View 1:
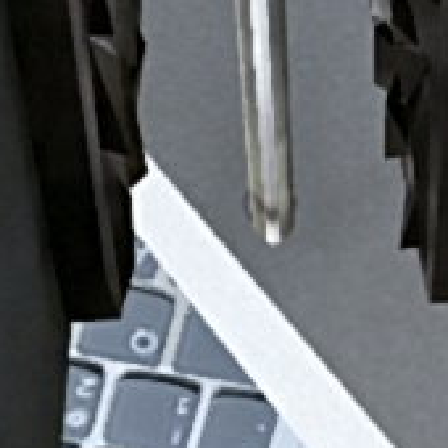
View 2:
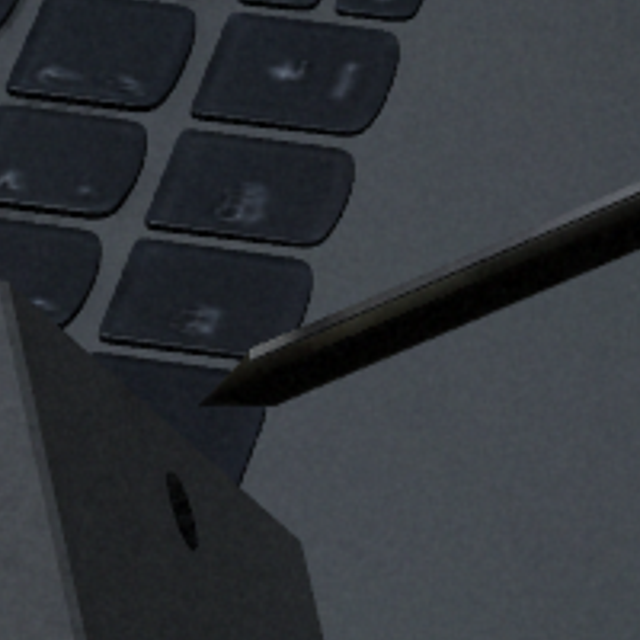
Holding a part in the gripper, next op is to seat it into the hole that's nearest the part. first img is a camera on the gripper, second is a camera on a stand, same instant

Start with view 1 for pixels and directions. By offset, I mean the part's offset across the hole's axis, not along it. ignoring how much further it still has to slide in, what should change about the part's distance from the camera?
make it farther

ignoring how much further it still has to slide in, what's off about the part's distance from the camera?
it's too close

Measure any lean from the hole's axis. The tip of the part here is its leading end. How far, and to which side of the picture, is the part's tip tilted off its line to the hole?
4° to the right

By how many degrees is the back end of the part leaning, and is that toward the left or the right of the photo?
4°, toward the left.

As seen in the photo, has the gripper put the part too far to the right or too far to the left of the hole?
It has put it too far to the right.

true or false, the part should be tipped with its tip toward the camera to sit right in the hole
true

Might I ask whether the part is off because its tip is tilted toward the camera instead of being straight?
No
